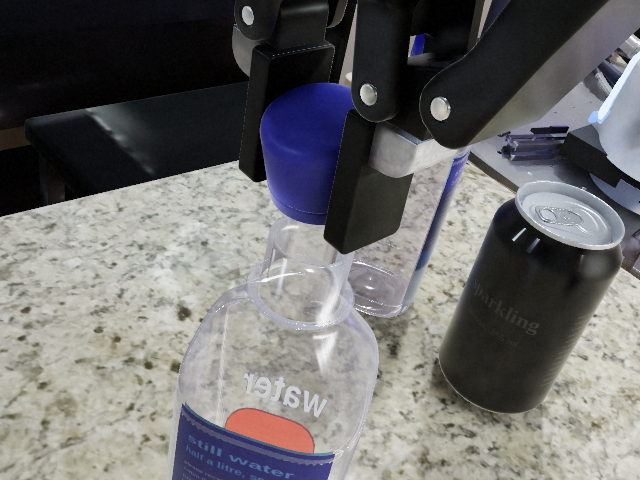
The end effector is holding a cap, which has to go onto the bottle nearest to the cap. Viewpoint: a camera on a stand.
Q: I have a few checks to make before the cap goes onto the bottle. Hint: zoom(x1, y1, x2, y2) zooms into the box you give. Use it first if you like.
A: zoom(220, 50, 480, 310)
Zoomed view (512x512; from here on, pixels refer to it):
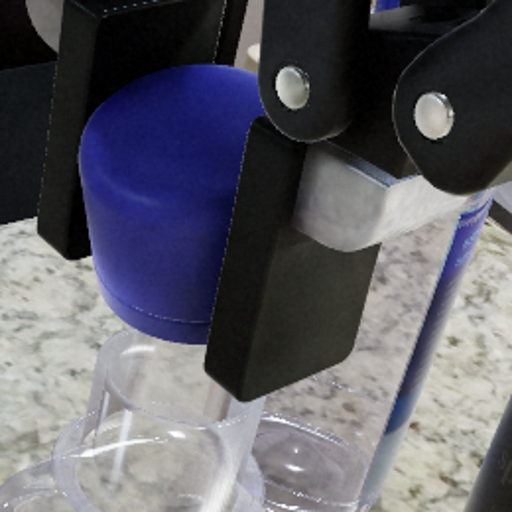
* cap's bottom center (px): (207, 262)
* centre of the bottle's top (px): (182, 374)
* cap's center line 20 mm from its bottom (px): (196, 150)
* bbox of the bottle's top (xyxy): [96, 322, 267, 431]
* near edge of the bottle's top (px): (169, 427)
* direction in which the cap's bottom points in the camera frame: [0.07, 0.64, 0.76]
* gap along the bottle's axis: 19.8 mm
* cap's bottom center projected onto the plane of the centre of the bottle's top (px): (180, 375)

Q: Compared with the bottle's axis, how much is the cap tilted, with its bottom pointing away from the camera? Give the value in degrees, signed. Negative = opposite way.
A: 15

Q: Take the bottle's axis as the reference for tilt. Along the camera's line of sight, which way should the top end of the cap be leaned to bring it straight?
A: Away from the camera

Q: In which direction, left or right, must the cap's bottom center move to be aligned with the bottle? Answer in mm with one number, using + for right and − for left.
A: 0.3

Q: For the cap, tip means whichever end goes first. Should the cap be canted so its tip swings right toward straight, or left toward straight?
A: Left

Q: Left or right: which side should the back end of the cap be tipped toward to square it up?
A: Right

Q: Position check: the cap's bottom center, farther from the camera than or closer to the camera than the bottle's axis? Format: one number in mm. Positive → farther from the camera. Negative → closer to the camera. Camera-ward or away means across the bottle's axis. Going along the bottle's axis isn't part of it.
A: -0.5
